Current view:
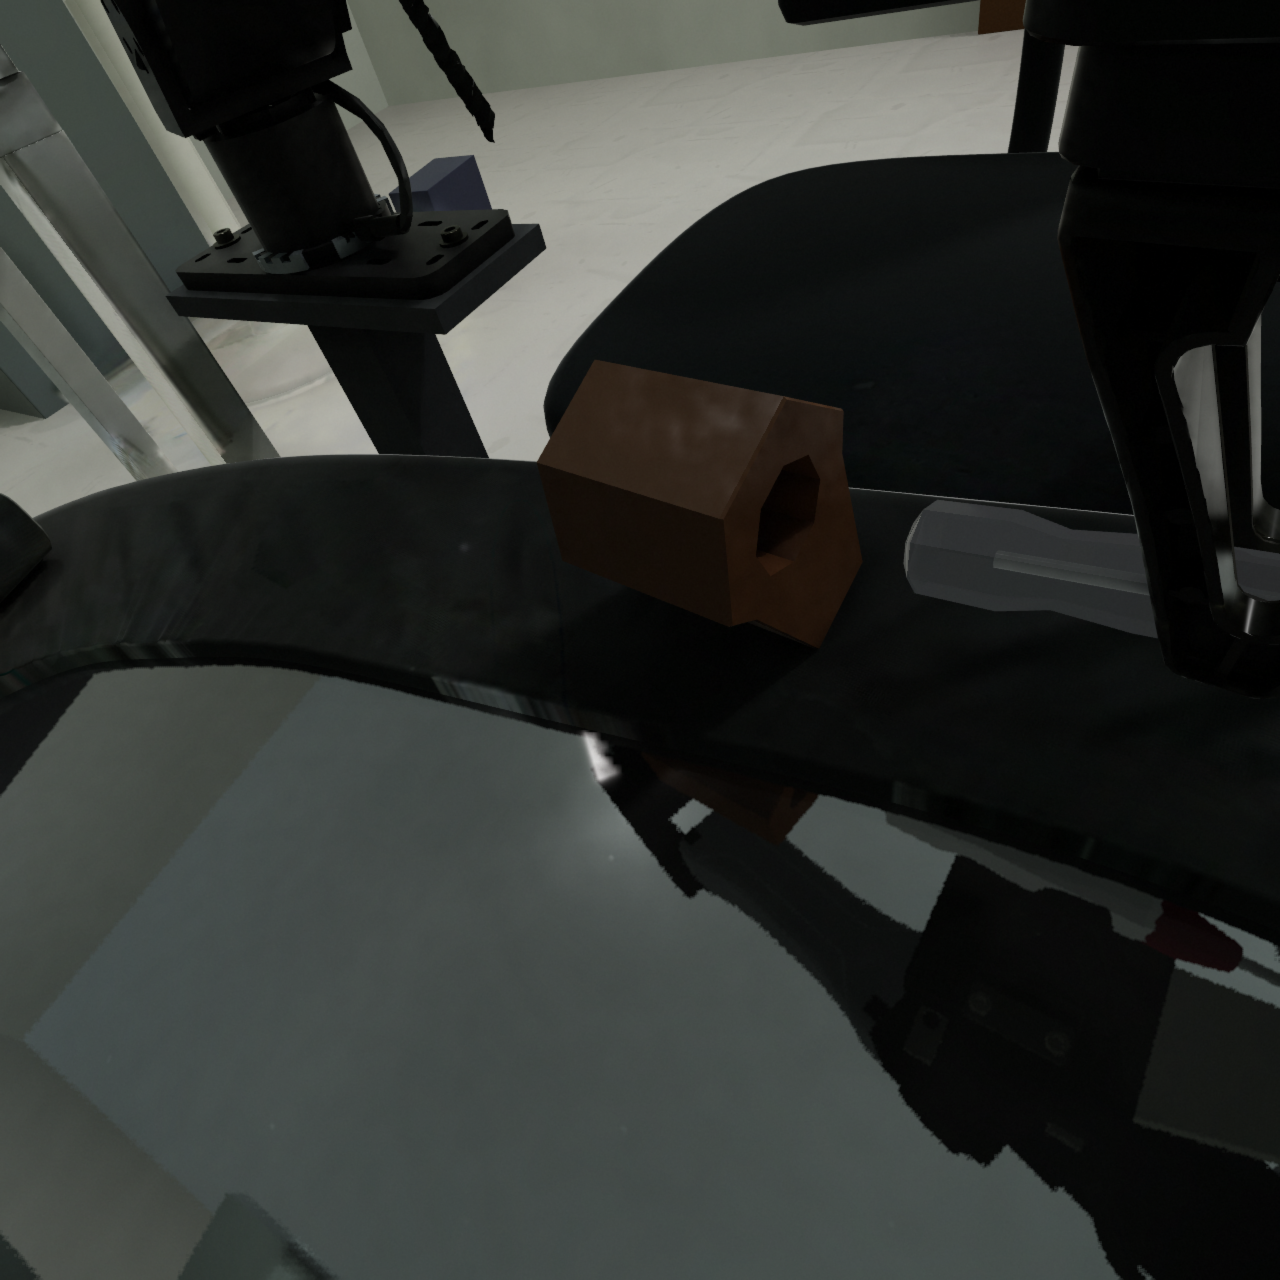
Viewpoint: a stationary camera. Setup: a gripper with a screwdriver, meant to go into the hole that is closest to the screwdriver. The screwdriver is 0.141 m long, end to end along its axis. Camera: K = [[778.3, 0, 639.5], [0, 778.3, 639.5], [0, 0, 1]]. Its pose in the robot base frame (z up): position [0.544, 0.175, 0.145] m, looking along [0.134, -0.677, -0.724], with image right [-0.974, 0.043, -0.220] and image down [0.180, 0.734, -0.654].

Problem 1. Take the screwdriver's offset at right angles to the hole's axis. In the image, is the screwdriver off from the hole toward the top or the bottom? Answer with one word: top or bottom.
top

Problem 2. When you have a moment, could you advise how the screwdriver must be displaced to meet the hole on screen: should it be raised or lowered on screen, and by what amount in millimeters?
Lowered, 1 mm

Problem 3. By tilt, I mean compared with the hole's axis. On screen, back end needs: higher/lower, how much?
Lower, 6°

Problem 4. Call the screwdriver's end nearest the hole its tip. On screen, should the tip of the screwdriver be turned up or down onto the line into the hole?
up

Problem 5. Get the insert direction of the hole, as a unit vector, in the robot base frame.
[0.76, -0.65, 0.00]

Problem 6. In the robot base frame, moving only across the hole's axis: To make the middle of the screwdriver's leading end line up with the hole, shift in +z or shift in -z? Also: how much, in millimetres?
+z, 3 mm

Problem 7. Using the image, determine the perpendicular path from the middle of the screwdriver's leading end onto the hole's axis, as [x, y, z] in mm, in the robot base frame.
[3.1, 3.7, 3.0]

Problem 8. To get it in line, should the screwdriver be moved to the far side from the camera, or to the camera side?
To the camera side, 6 mm.

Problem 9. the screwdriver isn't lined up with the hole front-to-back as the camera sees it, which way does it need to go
forward, toward the camera

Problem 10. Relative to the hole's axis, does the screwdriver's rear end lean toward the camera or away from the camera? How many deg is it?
Toward, 2°

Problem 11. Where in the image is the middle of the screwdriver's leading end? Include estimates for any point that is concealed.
[914, 544]

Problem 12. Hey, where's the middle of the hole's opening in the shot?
[789, 516]

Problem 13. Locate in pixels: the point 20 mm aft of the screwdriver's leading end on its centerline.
[1034, 565]

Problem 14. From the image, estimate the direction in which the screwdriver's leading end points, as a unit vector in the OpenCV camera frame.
[-0.77, -0.24, 0.59]

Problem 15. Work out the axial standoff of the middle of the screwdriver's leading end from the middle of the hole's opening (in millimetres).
23 mm

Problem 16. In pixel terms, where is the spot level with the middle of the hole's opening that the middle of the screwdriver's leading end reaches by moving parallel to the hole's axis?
[803, 513]

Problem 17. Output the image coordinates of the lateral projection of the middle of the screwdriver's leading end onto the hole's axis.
[903, 549]

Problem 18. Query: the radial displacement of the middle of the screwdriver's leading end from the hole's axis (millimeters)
6 mm
